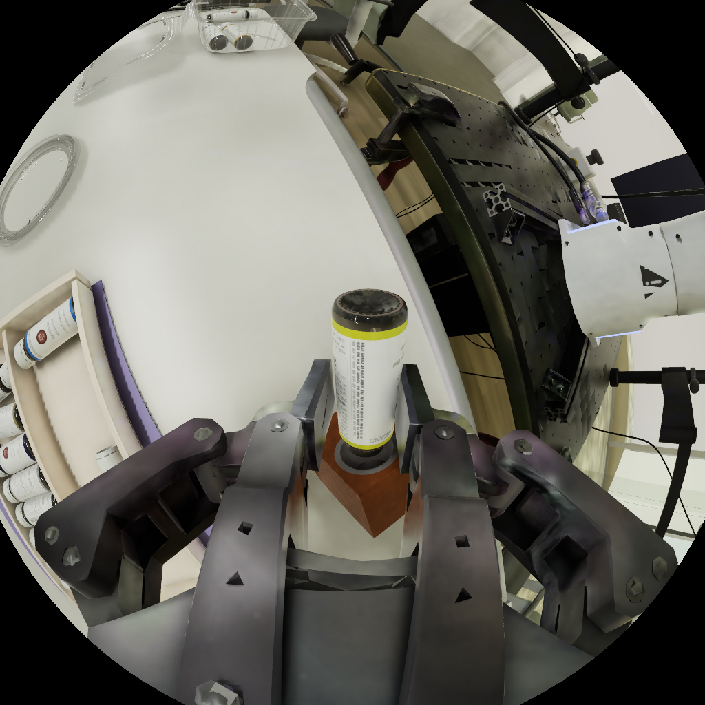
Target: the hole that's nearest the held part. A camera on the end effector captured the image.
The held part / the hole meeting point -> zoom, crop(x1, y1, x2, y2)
crop(220, 290, 490, 560)
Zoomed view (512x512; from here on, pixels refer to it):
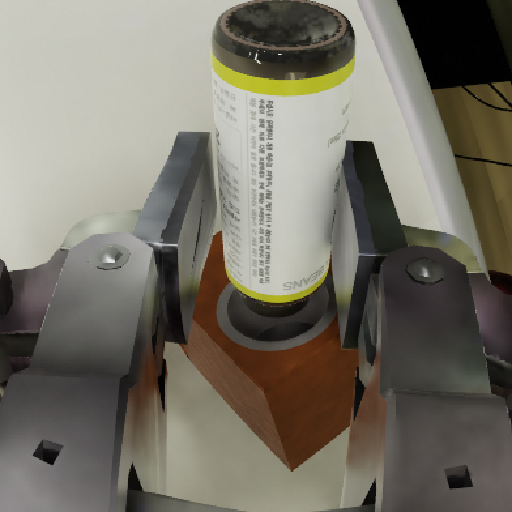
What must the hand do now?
Tilt the held part's back end 9° to the left and 10° away from the viewer, pivoting on its leading end. Then guide it straight in.
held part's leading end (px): (275, 287)
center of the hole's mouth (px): (277, 301)
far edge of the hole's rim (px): (269, 268)
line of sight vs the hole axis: 43°
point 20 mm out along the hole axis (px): (263, 244)
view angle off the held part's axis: 36°
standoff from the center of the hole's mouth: 5.4 mm
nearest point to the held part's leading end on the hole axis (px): (273, 287)
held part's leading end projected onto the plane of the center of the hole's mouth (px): (279, 302)
